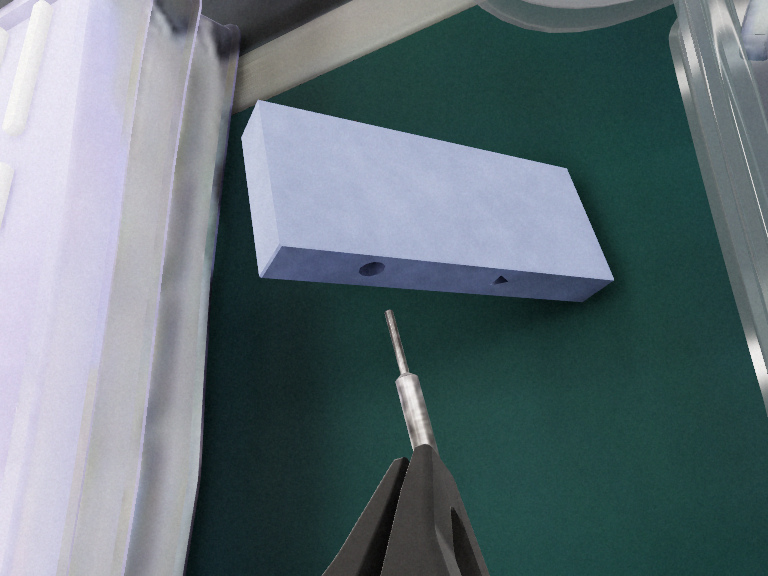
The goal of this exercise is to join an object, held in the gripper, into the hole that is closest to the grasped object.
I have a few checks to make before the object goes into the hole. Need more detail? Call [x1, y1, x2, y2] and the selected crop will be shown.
[300, 210, 520, 430]
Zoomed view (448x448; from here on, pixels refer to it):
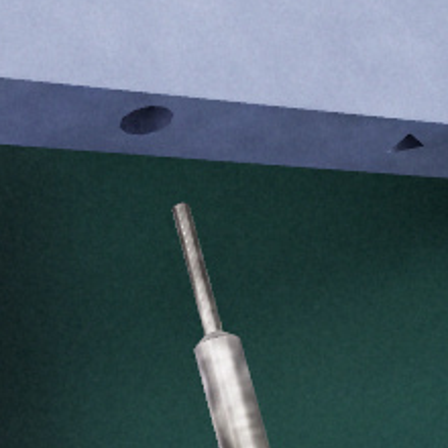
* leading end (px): [179, 204]
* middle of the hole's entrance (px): [146, 120]
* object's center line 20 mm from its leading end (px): [218, 350]
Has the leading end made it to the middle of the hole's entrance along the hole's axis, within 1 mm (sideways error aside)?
no
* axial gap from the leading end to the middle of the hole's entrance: 0.0159 m
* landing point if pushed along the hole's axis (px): [155, 101]
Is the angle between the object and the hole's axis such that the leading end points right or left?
left
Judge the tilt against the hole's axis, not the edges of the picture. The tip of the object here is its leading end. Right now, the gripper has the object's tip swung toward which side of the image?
Left
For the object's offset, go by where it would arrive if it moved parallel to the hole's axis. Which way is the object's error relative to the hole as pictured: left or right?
Right
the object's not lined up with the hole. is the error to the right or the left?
to the right
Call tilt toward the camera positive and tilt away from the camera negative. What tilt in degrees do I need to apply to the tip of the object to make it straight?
-5.2°
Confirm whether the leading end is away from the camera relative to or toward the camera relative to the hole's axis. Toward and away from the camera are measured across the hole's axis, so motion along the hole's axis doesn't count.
toward
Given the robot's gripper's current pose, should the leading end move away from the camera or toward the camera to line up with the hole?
away
